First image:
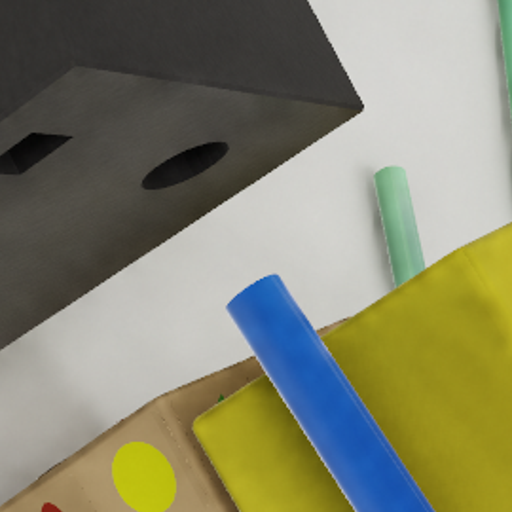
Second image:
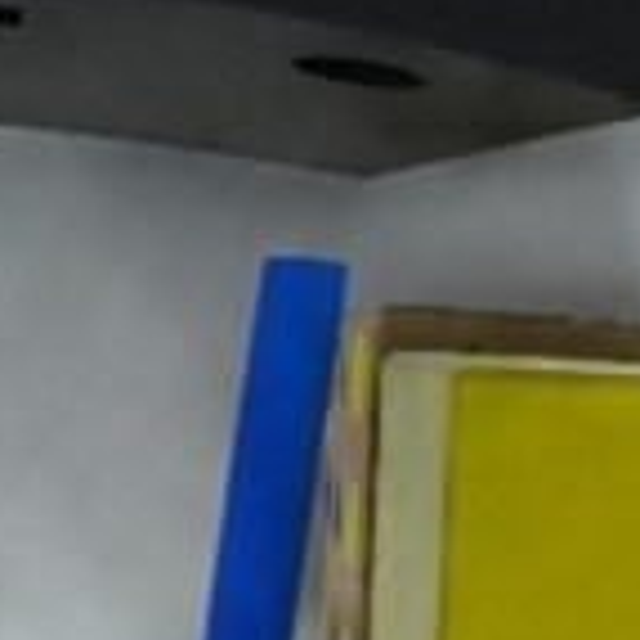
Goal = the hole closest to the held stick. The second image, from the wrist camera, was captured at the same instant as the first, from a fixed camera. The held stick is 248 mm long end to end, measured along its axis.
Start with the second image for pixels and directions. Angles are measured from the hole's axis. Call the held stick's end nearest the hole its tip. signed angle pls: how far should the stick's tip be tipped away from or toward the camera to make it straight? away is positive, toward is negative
-8°
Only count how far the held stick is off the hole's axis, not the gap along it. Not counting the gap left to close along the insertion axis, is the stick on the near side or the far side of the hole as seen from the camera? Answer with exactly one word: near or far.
near
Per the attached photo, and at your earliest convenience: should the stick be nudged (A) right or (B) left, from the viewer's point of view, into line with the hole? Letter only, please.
A
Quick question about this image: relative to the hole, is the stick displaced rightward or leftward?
It's displaced leftward.
